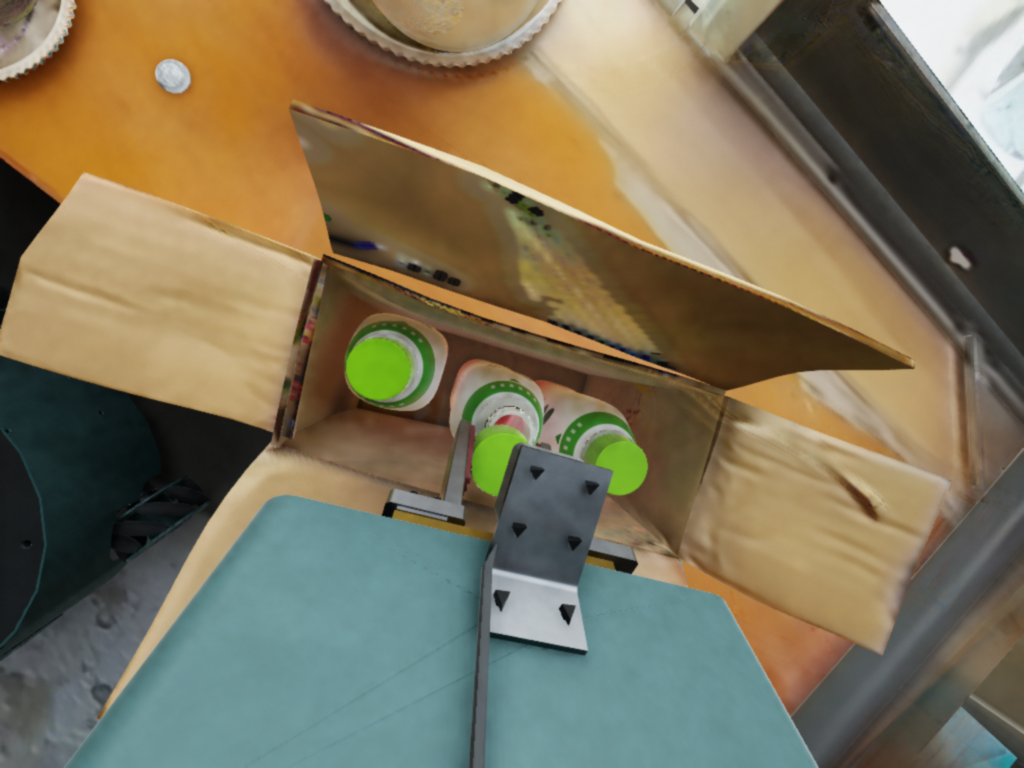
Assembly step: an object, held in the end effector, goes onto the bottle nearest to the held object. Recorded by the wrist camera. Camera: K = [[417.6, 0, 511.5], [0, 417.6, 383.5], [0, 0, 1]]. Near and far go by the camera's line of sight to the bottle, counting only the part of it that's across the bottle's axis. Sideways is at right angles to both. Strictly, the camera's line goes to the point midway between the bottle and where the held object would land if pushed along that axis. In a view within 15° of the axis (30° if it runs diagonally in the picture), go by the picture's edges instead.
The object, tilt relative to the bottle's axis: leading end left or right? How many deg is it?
0 deg
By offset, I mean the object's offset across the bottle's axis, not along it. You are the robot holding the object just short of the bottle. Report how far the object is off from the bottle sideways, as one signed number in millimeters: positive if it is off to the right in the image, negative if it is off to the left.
-10.2 mm
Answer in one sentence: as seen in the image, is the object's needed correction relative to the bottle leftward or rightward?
Its needed correction is rightward.
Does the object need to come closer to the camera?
Yes.
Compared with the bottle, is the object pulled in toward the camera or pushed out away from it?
Pushed out
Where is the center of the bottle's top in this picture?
(510, 434)
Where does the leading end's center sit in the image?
(499, 455)
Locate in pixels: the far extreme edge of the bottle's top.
(521, 454)
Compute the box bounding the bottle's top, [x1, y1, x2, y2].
[487, 410, 534, 456]
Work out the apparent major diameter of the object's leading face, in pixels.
64
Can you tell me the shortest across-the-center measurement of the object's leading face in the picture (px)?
61
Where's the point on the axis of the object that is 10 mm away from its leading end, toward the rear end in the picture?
(501, 461)
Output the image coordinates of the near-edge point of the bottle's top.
(499, 413)
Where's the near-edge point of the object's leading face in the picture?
(484, 428)
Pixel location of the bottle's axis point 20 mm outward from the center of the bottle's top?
(516, 443)
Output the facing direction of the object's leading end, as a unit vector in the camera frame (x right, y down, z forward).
[-0.14, -0.10, 0.99]
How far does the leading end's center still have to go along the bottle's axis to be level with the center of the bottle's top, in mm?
Can't tell exactly from nearly end-on: roughly 0 to 22 mm. A side view would settle it.
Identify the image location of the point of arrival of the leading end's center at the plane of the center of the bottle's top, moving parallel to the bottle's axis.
(497, 450)
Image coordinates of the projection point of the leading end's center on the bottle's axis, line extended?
(513, 438)
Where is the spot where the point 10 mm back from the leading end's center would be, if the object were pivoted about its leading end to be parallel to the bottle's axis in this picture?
(501, 461)
